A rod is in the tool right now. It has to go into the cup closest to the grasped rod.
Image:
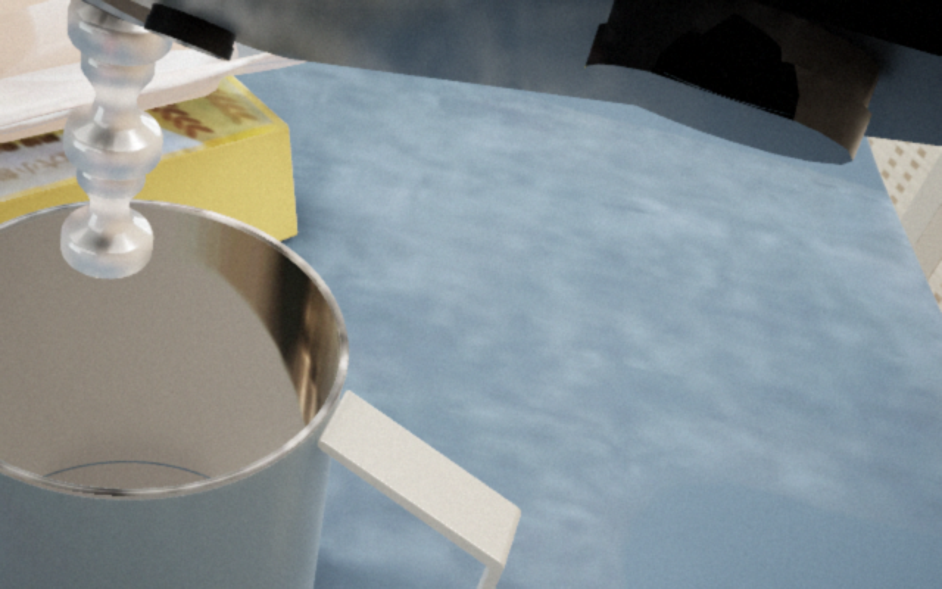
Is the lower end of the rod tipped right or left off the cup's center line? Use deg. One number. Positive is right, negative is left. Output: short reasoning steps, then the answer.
Lower end at (106, 253)
30 mm back along its center line: (117, 57)
If it were straight, that would be at (111, 56)
The difference has a component of 6.8 px right
At about 9.08 px/mm, that's 6.8 / 9.08 = 0.7 mm
Its back end leans asin(0.7 / 30) = 1° that way, so its lower end points left
=> -1

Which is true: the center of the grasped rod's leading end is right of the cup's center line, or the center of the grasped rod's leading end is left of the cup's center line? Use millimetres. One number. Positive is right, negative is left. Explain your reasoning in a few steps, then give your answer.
Lower end at (106, 253), cup at (140, 326)
Gap along the axis ≈ 22.9 mm
Pushed straight in, it lands at (104, 372)
Its miss has a component of 34.3 px left
Scale that way ≈ 6.94 px/mm
Offset = 34.3 / 6.94 = 4.9 mm
=> -4.9

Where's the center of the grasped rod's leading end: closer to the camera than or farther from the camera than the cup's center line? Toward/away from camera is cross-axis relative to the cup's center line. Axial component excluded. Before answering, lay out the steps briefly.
Lower end at (106, 253), cup at (140, 326)
Gap along the axis ≈ 22.9 mm
Pushed straight in, it lands at (104, 372)
Its miss has a component of 46.4 px closer to the camera
Scale that way ≈ 4.67 px/mm
Offset = 46.4 / 4.67 = 9.9 mm
=> closer

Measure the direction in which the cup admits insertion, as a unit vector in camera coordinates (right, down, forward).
[-0.23, 0.74, 0.63]

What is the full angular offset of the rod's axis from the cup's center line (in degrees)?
2 deg
